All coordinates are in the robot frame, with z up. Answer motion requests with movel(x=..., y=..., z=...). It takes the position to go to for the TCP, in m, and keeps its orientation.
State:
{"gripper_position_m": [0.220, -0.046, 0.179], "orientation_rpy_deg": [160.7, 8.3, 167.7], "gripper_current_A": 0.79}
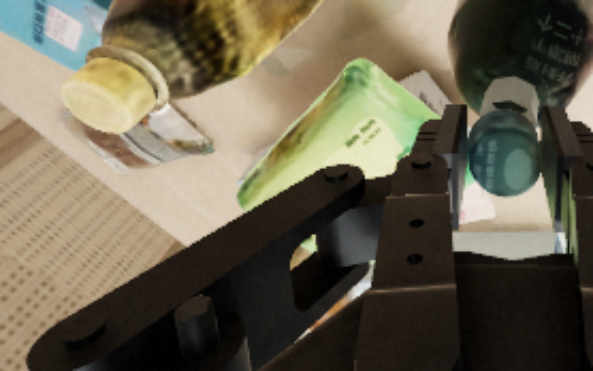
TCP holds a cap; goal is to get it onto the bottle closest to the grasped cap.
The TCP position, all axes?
[0.220, -0.046, 0.179]

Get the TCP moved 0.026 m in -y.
movel(x=0.220, y=-0.072, z=0.179)

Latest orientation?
[160.7, 8.3, 167.7]

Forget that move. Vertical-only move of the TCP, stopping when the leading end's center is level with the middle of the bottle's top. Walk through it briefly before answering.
Now at [0.220, -0.046, 0.179]
Move by [0.000, 0.000, -0.010]
x: 0.220 + 0.000 = 0.220
y: -0.046 + 0.000 = -0.046
z: 0.179 - 0.010 = 0.169
Answer: movel(x=0.220, y=-0.046, z=0.169)
